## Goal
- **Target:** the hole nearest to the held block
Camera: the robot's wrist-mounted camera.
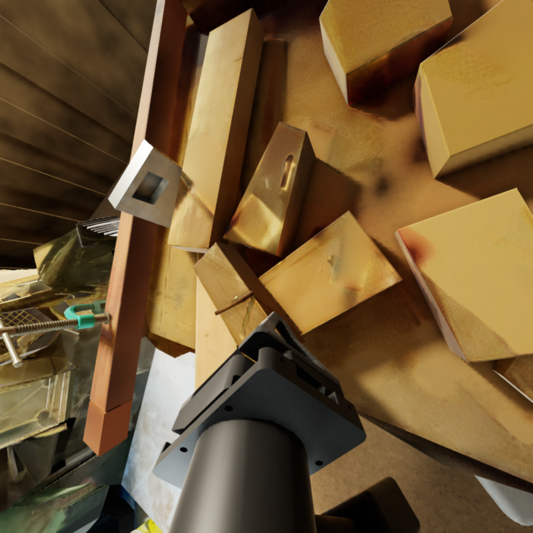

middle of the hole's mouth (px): (151, 189)
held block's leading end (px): (213, 256)
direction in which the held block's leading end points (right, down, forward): [-0.55, -0.72, 0.42]
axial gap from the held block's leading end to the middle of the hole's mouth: 152 mm
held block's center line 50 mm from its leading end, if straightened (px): (238, 284)
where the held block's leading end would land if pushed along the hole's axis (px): (157, 193)
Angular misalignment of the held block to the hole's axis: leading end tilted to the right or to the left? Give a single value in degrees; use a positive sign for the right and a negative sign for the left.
8
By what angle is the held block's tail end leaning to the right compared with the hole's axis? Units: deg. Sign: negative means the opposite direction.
-8
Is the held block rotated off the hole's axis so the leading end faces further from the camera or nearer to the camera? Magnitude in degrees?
further, 2°
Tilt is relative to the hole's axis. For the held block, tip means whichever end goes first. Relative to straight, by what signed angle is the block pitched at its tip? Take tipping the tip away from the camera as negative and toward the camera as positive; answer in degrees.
-2°
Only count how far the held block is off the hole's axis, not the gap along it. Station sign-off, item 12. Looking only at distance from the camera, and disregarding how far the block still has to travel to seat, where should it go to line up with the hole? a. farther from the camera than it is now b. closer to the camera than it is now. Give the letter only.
b
